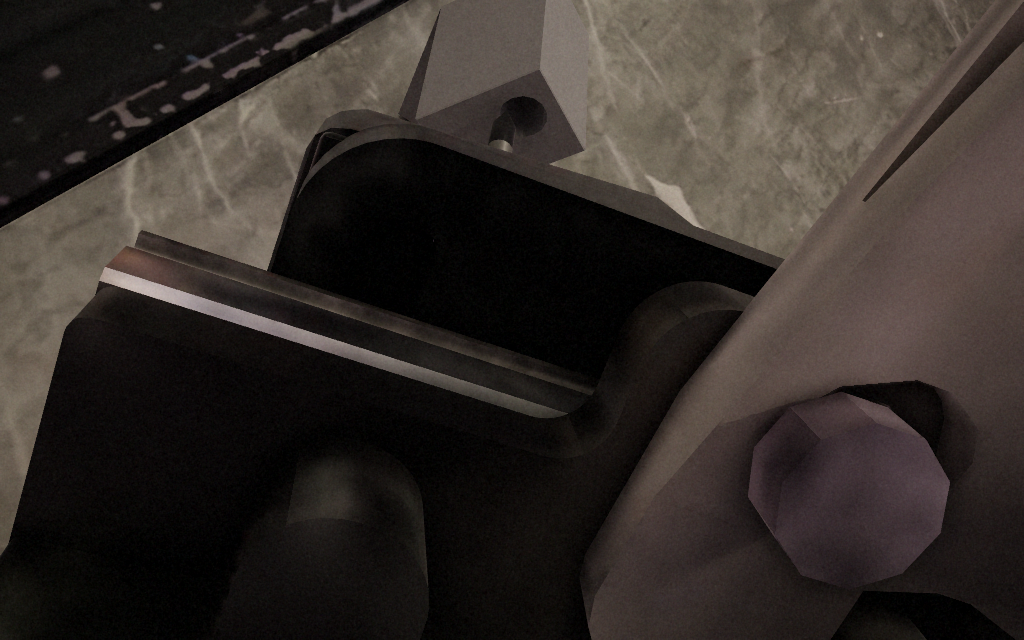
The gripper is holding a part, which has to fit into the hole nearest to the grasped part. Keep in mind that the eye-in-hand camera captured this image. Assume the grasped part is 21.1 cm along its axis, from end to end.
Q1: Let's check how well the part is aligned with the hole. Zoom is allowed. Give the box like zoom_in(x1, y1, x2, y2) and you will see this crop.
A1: zoom_in(430, 50, 570, 190)
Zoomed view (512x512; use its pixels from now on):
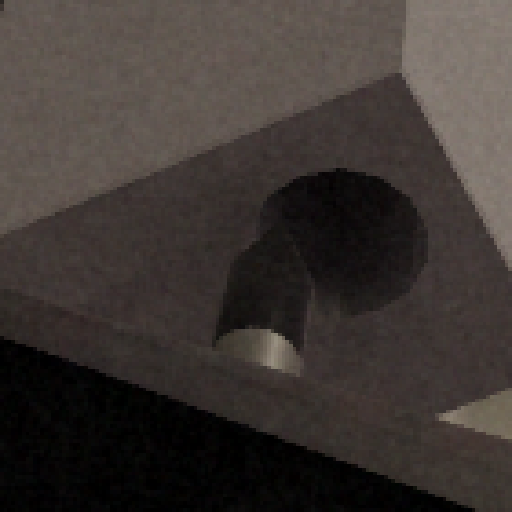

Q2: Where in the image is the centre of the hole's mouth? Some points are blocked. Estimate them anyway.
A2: (339, 244)

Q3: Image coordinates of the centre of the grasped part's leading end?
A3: (278, 228)

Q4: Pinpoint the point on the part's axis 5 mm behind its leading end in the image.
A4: (270, 275)

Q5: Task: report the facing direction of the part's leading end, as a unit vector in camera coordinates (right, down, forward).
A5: [0.10, -0.75, 0.65]

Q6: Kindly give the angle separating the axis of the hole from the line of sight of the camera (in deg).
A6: 34.3 degrees

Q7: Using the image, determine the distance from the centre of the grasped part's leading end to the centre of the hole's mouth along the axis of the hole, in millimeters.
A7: 3.3 mm

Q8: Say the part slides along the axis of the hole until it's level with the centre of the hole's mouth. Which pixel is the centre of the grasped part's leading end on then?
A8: (281, 201)

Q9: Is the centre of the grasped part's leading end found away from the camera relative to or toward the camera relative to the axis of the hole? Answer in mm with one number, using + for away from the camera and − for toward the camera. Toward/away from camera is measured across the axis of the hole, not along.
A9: -2.9

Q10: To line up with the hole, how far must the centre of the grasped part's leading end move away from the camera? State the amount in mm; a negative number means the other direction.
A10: 2.9

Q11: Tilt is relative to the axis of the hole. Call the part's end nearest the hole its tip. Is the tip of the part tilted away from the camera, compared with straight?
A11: No

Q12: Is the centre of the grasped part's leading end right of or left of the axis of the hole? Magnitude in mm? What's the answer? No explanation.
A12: left, 4.2 mm
